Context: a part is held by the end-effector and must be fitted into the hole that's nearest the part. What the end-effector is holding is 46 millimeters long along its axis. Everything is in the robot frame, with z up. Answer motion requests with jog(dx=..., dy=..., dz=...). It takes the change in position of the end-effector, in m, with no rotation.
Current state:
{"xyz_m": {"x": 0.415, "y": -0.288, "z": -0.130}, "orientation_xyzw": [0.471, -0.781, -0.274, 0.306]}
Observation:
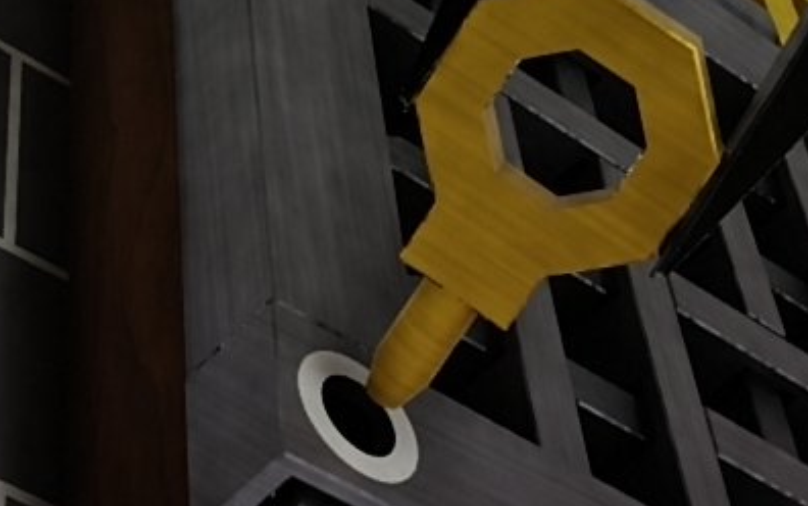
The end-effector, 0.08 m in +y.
jog(dx=0.000, dy=0.080, dz=0.000)
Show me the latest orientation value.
[0.471, -0.781, -0.274, 0.306]
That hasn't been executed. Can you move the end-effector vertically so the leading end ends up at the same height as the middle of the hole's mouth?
jog(dx=0.000, dy=0.000, dz=-0.003)
